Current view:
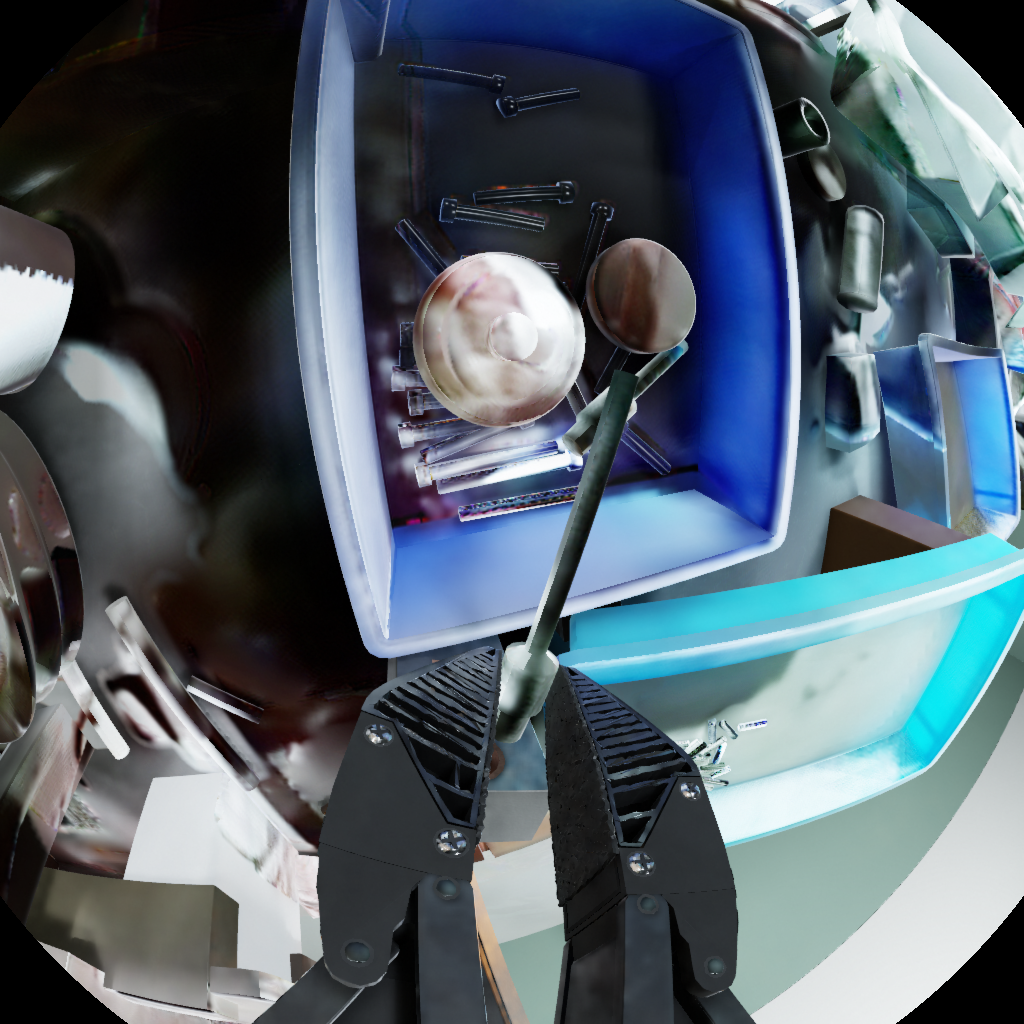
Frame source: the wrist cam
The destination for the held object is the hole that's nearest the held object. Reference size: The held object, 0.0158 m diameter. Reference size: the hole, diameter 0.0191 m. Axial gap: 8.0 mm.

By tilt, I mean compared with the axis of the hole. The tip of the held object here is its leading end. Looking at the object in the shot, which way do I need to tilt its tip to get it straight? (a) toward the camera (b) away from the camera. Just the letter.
a
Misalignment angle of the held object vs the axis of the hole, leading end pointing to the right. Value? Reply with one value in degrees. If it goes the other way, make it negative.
-1
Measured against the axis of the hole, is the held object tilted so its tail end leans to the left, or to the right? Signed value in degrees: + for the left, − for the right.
-1
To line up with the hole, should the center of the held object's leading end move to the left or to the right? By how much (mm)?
left, 7.9 mm
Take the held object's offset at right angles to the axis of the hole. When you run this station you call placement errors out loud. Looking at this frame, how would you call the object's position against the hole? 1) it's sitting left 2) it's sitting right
2
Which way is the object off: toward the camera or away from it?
Away from the camera, 7.7 mm.
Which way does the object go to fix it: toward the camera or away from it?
Toward the camera, 7.7 mm.
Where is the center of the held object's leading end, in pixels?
(504, 731)
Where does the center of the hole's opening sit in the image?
(469, 755)
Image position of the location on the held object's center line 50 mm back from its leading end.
(554, 597)
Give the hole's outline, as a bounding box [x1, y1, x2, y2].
[439, 734, 498, 777]
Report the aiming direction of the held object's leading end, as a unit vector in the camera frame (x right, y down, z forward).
[-0.27, 0.93, 0.25]
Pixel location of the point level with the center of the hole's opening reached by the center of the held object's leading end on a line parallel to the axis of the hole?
(498, 748)
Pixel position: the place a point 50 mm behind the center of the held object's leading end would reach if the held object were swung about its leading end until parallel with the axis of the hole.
(551, 594)
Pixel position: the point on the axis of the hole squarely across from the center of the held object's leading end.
(475, 737)
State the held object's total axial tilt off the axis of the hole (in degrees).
2°
